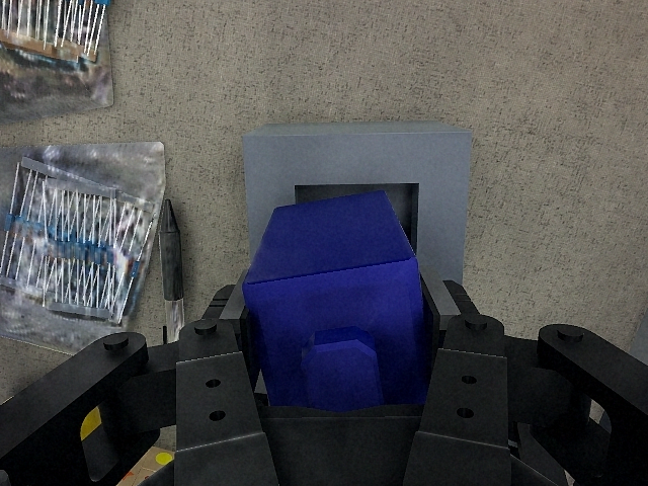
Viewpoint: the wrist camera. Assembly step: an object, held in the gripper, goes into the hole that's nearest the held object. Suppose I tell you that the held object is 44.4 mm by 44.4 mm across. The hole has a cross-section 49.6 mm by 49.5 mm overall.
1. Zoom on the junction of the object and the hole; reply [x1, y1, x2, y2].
[130, 90, 490, 450]
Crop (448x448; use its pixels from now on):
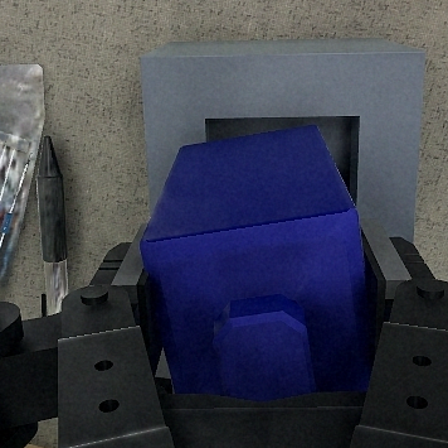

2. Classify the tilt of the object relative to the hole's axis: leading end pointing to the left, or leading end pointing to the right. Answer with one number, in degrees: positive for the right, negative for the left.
0

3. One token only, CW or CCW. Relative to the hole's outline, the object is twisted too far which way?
CCW

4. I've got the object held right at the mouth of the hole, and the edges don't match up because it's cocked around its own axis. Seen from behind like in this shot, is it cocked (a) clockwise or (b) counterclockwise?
b

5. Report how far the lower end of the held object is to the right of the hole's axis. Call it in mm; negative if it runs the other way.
-8.0

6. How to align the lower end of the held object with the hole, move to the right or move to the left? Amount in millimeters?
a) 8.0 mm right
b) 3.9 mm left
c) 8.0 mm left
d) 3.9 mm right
a

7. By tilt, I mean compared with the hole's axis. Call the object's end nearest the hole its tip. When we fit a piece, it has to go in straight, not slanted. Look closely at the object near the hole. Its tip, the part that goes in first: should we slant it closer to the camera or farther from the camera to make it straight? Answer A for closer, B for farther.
B

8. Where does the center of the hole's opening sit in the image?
(282, 191)

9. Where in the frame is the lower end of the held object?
(258, 200)

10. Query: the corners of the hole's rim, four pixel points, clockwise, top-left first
(204, 117), (360, 114), (355, 259), (209, 262)

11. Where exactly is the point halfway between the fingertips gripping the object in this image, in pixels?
(261, 264)

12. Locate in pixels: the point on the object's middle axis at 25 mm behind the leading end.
(260, 228)

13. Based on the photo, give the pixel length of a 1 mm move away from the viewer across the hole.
2.9

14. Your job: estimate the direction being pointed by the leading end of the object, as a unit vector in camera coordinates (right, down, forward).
[0.01, -0.32, 0.95]

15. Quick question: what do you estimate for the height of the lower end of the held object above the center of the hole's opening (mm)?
2.4 mm

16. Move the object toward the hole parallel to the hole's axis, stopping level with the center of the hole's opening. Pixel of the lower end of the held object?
(258, 197)

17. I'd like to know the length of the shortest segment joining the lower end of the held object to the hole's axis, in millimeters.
8.1 mm
